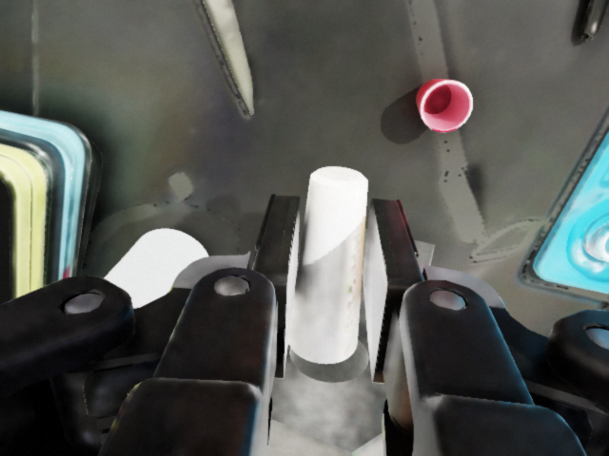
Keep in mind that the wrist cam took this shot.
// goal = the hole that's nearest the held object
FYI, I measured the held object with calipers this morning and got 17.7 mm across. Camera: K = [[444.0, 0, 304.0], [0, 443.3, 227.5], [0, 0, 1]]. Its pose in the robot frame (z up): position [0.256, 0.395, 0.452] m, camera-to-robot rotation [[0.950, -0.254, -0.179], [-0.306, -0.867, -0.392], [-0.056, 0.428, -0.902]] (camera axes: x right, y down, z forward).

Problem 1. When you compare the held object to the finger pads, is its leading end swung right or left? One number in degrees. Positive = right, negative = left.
-1
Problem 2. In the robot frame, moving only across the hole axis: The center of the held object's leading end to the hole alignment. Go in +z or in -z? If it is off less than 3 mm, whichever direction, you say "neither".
neither
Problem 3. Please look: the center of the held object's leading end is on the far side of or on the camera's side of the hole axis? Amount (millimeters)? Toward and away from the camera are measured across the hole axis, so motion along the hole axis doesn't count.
2 mm to the camera's side
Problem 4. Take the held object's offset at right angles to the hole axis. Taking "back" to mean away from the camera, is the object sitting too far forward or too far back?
too far forward
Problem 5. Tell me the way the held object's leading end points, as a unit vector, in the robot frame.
[-0.37, -0.93, 0.01]
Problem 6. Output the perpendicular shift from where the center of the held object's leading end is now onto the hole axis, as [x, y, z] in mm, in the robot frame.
[2.1, -0.8, -2.2]
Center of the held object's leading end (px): (322, 340)
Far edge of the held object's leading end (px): (324, 319)
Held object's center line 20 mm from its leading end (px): (329, 273)
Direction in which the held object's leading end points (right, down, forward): [-0.07, 0.90, 0.42]
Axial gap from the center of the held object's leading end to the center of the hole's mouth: 6 mm
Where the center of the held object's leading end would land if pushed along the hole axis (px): (320, 358)
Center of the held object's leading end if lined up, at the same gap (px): (331, 335)
